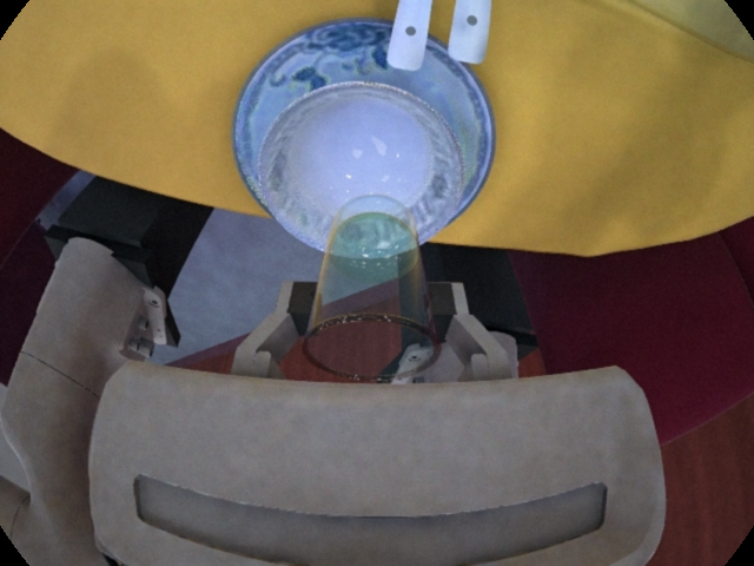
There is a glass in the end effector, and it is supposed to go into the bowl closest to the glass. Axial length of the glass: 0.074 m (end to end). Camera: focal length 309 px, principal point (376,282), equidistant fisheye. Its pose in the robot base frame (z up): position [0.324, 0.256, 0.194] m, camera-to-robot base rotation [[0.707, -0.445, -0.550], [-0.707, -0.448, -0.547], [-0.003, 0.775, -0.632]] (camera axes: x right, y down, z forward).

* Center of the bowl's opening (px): (360,186)
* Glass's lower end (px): (374,224)
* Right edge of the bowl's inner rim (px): (459,193)
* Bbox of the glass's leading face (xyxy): [335, 192, 412, 251]
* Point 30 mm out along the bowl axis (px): (357,221)
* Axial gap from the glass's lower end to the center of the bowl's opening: 18.8 mm
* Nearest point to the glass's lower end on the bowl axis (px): (358,206)
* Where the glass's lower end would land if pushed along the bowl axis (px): (374,203)
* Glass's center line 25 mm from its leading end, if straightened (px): (373,259)
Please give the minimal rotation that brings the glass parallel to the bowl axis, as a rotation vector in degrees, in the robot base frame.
[1, 0, 0]
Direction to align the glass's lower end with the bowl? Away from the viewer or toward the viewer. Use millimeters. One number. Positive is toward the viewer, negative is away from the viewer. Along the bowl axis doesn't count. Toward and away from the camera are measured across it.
11.0
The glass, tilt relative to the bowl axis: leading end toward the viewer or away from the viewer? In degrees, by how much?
0°
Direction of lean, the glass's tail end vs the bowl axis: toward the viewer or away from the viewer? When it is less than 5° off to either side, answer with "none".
none
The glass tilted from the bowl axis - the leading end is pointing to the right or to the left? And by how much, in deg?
0°
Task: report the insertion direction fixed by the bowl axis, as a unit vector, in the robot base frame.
[0.00, 0.00, -1.00]
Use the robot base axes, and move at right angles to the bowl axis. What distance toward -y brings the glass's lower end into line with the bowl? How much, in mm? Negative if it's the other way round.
-13.4
